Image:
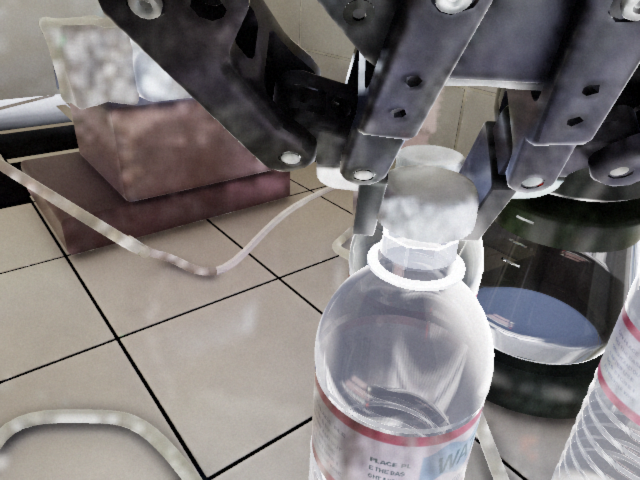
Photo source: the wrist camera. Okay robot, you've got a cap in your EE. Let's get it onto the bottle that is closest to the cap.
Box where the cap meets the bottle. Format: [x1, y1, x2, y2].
[340, 150, 480, 290]
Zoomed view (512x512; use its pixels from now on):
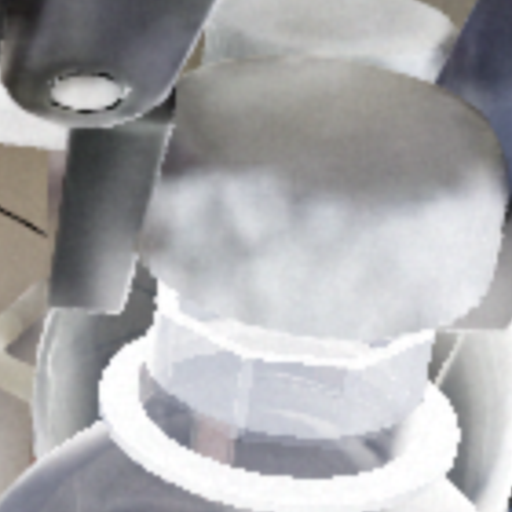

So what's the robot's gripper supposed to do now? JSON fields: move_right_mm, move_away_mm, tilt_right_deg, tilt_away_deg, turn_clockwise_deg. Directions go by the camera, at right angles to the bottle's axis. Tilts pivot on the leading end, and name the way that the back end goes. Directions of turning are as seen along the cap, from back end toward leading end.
{"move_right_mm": -0.4, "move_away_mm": 3.7, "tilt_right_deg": -1, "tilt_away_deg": 3, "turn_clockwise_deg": 0}

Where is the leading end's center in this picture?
[306, 246]

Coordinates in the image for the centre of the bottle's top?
[293, 298]

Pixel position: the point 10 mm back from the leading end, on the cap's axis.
[325, 138]

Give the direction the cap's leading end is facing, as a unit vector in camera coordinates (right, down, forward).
[-0.04, 0.84, 0.54]

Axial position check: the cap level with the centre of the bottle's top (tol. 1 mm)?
no

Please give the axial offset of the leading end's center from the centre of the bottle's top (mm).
6.9 mm

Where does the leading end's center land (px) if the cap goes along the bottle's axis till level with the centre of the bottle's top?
[295, 318]

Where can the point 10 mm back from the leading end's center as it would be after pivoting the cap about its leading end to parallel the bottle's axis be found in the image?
[324, 135]

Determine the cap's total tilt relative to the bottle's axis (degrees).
3 degrees
